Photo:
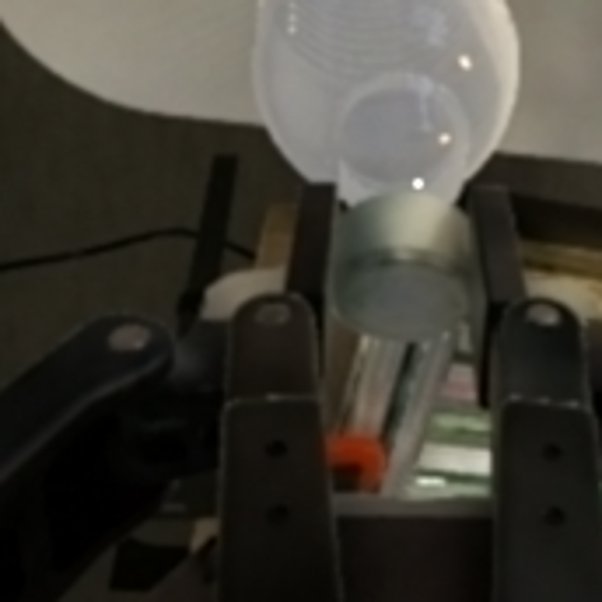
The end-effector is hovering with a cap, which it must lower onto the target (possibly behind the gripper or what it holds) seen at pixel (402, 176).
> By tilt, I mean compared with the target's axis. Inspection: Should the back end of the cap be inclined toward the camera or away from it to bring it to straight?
The back end should be inclined 14.3° toward the camera.
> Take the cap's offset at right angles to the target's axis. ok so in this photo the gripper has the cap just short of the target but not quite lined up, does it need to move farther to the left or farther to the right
farther to the right
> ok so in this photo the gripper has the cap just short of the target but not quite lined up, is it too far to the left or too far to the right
too far to the left
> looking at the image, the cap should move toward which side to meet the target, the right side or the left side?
the right side
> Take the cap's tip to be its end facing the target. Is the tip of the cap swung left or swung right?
It's swung right.
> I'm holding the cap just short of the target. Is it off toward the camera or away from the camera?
It's off away from the camera.
